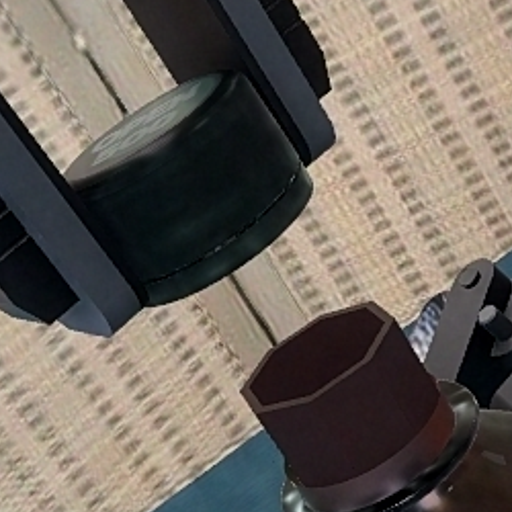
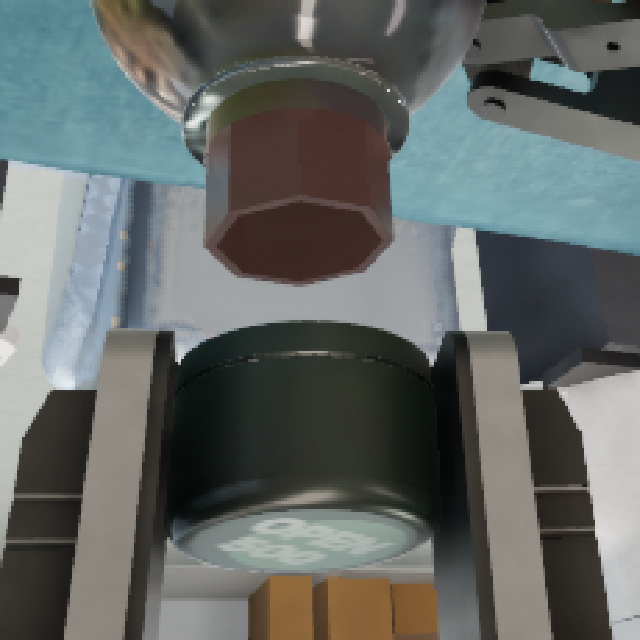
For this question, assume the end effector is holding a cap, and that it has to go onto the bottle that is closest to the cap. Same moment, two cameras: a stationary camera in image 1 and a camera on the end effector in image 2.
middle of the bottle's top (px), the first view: [315, 355]
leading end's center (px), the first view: [222, 240]
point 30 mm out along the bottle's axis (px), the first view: [201, 176]
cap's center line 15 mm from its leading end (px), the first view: [160, 150]
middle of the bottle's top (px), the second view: [299, 244]
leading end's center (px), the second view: [304, 373]
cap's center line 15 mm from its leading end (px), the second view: [303, 505]
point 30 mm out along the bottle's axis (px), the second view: [304, 476]
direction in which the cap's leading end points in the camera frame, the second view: [-0.06, -0.80, 0.60]
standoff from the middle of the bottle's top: 20 mm
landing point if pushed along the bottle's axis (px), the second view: [300, 224]
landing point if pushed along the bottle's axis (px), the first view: [295, 352]
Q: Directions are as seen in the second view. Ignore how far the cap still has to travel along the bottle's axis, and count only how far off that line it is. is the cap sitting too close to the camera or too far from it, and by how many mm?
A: too close to the camera, 5 mm
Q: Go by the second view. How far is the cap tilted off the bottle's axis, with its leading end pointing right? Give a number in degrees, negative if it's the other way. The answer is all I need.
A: +1
